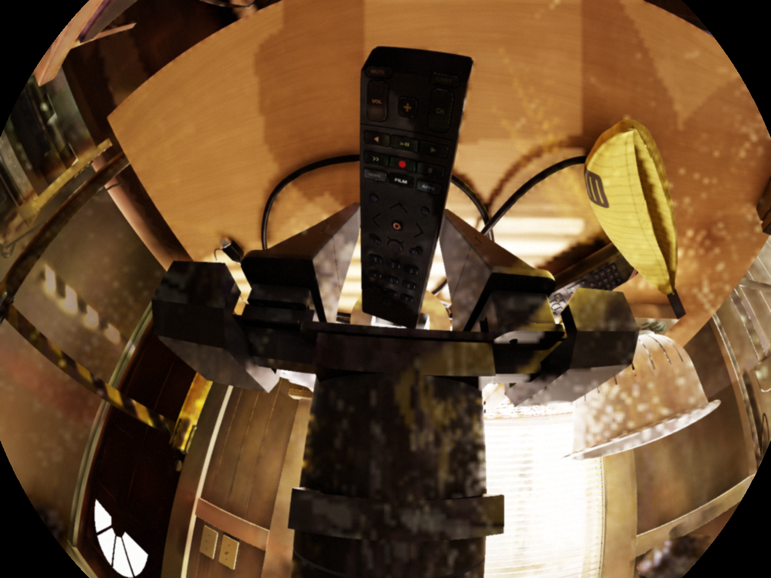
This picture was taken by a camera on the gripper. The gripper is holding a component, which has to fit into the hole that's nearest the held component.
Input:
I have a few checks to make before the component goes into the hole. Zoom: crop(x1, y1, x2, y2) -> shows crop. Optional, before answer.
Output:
crop(230, 110, 490, 370)
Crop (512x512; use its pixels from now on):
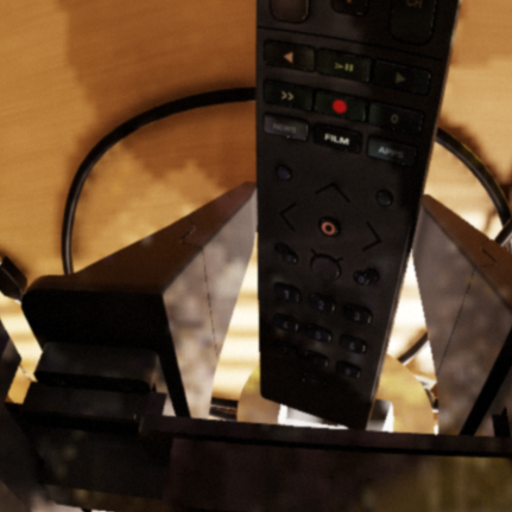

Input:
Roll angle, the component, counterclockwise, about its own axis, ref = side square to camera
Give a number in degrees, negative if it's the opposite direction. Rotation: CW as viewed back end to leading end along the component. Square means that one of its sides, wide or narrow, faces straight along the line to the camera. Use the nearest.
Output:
-15
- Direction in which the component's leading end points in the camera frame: [-0.05, 0.64, 0.77]
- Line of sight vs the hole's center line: 34°
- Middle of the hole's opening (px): [337, 413]

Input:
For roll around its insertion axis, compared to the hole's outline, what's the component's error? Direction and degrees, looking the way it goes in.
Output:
Clockwise 12°

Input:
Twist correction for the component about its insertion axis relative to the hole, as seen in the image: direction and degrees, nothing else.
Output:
counterclockwise 12°
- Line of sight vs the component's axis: 35°
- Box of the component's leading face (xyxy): [261, 371, 370, 433]

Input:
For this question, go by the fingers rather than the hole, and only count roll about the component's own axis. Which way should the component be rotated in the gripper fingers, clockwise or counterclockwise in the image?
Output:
Counterclockwise
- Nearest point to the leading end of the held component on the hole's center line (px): [340, 401]

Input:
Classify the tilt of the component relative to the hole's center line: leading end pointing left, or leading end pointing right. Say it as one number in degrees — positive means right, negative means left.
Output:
1
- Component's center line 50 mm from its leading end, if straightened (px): [331, 314]
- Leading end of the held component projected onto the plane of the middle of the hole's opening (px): [316, 412]
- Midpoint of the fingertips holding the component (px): [342, 197]

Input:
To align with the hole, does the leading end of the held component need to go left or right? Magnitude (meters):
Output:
Right, 0.0086 m

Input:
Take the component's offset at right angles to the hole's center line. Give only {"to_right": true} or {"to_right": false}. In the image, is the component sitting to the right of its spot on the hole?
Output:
{"to_right": false}
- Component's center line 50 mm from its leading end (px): [328, 313]
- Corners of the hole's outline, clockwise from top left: [285, 384], [394, 401], [391, 443], [276, 425]
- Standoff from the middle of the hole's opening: 0.0088 m
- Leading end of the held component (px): [318, 400]
